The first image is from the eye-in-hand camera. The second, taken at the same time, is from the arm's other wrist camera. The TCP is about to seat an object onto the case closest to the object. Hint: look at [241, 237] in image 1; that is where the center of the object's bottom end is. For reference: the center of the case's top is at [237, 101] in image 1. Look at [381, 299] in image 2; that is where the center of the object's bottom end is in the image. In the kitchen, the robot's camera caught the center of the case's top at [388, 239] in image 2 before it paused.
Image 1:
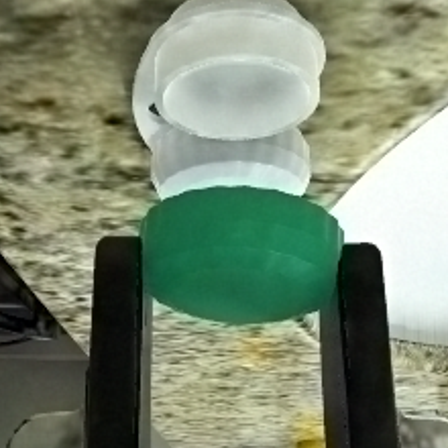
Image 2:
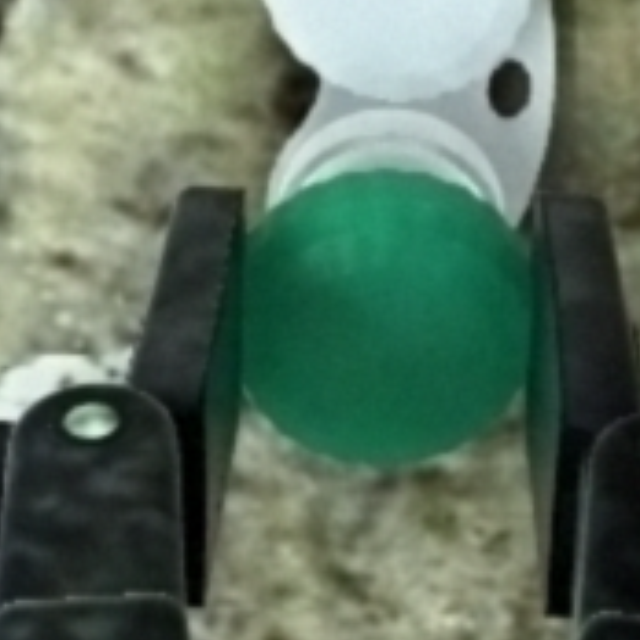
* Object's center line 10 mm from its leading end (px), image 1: [238, 296]
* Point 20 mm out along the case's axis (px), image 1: [240, 215]
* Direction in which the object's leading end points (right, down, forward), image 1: [0.04, -0.85, 0.52]
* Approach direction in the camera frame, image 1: [-0.03, -0.91, 0.42]
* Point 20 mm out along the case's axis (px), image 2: [383, 325]
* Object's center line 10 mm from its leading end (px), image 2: [385, 358]
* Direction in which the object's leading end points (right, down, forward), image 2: [-0.03, -0.43, 0.90]
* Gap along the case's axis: 21.9 mm
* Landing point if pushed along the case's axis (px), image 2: [387, 207]
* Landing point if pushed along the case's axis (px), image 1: [238, 114]
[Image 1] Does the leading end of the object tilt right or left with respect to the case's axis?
Right
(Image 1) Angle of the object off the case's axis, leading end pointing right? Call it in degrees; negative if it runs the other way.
4
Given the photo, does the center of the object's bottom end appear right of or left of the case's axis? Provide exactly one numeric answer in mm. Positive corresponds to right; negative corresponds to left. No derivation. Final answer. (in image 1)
0.1
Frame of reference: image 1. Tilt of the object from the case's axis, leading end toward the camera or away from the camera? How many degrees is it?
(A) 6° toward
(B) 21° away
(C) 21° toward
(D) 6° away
D
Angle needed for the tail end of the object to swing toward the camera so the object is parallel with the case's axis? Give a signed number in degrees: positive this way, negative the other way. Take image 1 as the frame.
-6
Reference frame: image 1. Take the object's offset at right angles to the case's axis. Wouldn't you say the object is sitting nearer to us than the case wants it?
No
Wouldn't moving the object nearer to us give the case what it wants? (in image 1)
Yes
